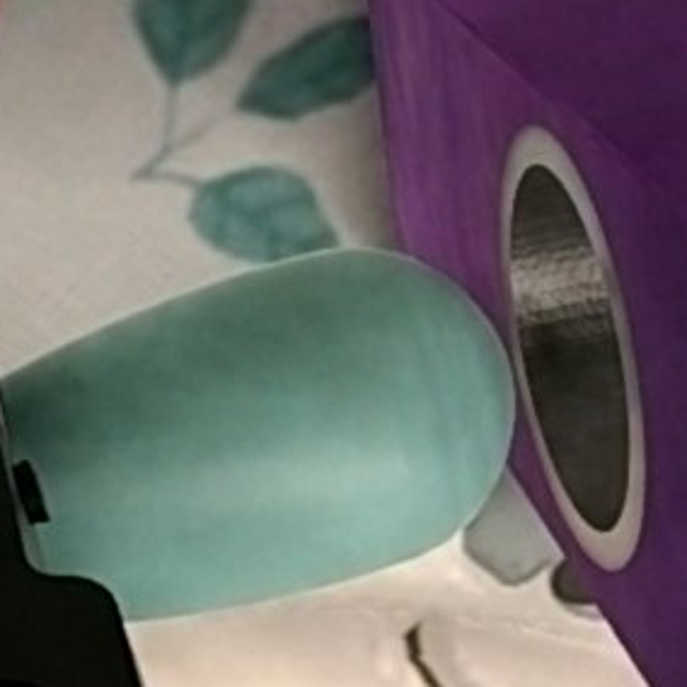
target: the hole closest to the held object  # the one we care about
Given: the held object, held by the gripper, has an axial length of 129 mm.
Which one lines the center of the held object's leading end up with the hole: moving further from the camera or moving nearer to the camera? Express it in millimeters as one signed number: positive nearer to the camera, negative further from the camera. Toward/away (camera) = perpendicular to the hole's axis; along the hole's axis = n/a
-2.1
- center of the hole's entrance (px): x=565, y=350
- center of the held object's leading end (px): x=505, y=363
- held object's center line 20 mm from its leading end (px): x=318, y=419
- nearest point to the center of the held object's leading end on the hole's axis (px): x=500, y=363
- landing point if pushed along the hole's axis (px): x=570, y=350
